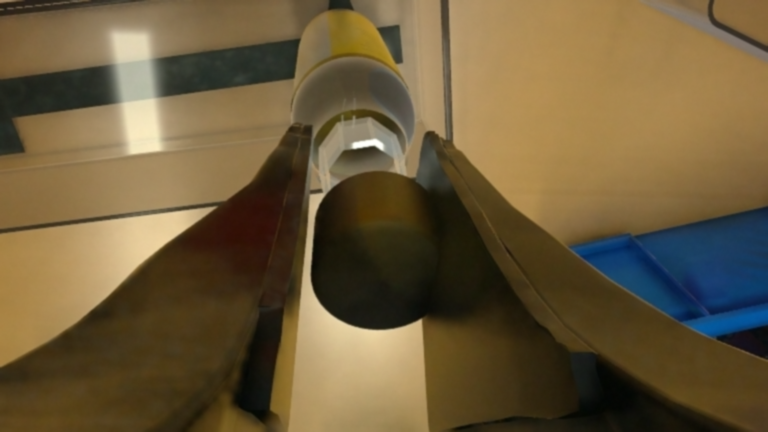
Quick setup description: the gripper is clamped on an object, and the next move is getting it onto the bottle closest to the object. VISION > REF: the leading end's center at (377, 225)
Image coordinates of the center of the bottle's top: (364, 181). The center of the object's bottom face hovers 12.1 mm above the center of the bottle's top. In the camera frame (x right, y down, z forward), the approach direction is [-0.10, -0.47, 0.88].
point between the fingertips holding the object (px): (384, 126)
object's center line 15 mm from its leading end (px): (381, 267)
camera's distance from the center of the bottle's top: 13.1 cm
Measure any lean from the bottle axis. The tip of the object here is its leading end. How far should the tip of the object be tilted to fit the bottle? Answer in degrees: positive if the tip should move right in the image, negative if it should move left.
-3°
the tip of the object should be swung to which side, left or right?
left
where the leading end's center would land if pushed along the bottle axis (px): (372, 200)
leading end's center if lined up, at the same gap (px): (368, 205)
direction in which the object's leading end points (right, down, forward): [-0.06, -0.53, 0.84]
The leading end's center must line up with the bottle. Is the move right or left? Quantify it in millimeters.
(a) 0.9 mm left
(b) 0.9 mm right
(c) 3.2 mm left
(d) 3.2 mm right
a
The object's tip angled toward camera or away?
toward
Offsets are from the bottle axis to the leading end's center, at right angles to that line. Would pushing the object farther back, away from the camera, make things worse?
Yes
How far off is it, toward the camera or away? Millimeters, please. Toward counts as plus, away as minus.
-5.2 mm
